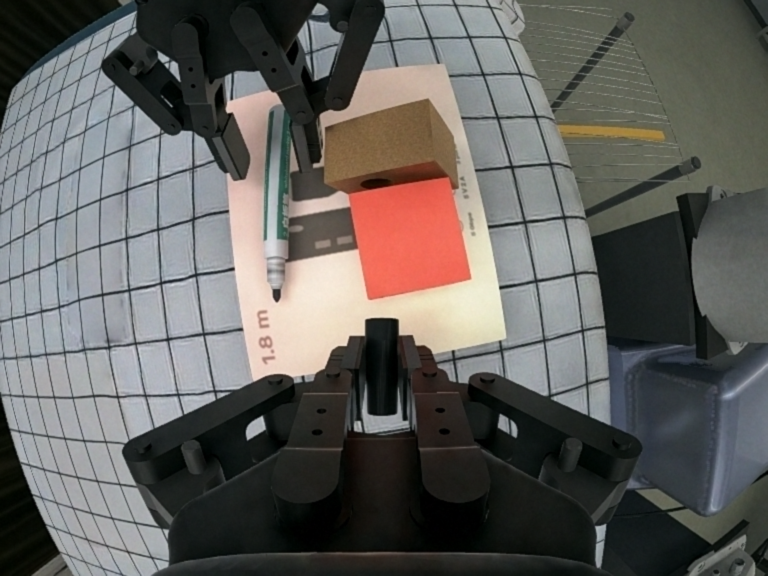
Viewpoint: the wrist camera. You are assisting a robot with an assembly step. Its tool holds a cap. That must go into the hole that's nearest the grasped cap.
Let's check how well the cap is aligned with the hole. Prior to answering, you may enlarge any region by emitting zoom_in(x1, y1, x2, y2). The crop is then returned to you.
zoom_in(190, 100, 540, 450)
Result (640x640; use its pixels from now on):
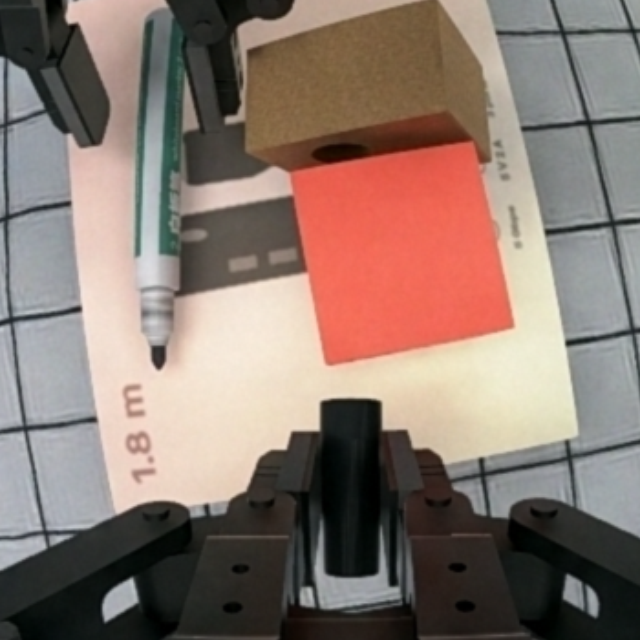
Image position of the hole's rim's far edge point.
(342, 163)
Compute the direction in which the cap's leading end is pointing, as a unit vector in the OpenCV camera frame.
[-0.01, -0.98, 0.21]
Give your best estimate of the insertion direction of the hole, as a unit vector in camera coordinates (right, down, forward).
[-0.04, -1.00, 0.04]
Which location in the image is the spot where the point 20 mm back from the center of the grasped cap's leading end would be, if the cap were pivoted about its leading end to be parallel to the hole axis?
(353, 480)
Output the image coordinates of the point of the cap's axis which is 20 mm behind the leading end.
(351, 481)
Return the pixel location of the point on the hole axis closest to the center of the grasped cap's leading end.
(350, 399)
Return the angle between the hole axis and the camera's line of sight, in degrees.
71
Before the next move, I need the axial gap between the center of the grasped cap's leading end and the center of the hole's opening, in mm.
67.9
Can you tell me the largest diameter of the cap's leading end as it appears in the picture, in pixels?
62
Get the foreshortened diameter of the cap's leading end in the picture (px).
8
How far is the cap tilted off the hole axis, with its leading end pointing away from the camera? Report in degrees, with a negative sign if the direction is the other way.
+10
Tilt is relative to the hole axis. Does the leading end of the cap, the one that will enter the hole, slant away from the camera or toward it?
away
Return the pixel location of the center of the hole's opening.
(342, 153)
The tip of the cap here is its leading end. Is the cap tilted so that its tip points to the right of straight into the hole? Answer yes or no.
yes
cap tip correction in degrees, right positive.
-2
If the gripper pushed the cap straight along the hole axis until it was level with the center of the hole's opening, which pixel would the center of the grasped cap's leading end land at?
(341, 142)
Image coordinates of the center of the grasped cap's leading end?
(350, 401)
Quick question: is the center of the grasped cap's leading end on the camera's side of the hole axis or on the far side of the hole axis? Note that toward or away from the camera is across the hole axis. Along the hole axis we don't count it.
camera's side
